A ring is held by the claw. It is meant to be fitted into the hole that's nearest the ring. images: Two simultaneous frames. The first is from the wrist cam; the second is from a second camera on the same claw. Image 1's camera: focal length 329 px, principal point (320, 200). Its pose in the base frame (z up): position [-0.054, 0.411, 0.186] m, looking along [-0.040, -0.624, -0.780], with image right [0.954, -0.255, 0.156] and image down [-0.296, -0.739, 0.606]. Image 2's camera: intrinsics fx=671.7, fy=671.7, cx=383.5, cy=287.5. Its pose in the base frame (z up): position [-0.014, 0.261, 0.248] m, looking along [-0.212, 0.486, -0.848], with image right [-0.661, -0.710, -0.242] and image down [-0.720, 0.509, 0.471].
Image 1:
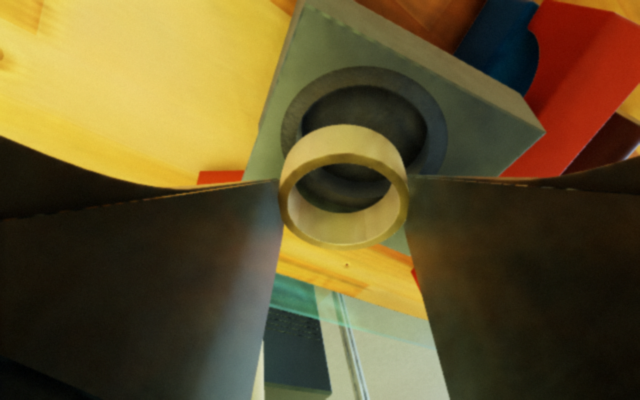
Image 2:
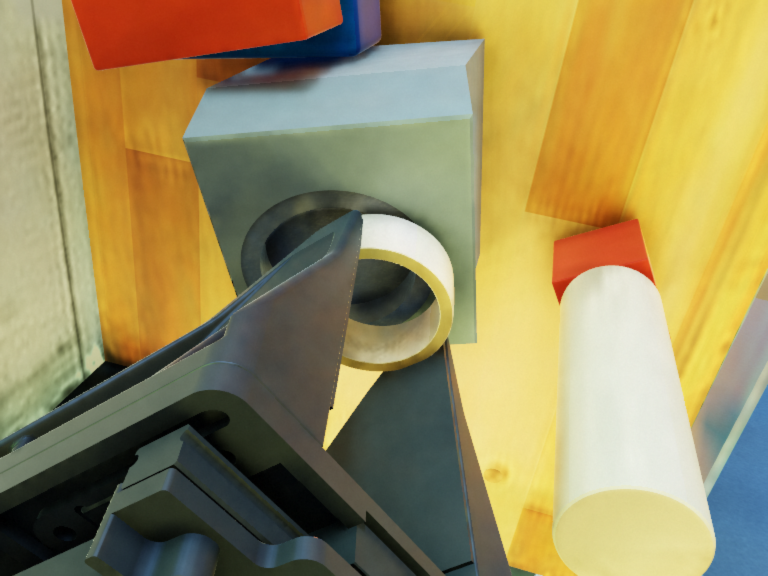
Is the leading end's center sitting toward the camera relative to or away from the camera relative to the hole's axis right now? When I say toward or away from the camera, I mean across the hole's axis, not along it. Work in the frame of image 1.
away
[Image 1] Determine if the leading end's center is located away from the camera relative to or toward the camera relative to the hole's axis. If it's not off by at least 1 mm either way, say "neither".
away
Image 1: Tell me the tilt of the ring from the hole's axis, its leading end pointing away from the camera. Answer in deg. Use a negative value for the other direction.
1
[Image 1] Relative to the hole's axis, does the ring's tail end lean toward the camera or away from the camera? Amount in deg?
toward, 1°
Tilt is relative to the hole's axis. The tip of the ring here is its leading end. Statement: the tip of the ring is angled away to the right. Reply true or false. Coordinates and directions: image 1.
false
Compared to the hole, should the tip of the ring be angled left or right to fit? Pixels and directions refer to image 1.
Right.
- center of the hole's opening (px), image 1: (360, 149)
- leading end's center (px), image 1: (342, 177)
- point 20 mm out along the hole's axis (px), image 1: (356, 189)
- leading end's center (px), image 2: (378, 278)
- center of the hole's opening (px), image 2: (338, 271)
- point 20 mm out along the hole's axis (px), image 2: (331, 324)
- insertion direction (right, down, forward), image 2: [0.03, -0.67, 0.74]
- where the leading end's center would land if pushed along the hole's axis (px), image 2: (378, 270)
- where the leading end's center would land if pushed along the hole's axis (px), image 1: (343, 172)
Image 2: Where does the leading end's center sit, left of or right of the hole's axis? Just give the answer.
right
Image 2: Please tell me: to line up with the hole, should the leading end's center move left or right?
left
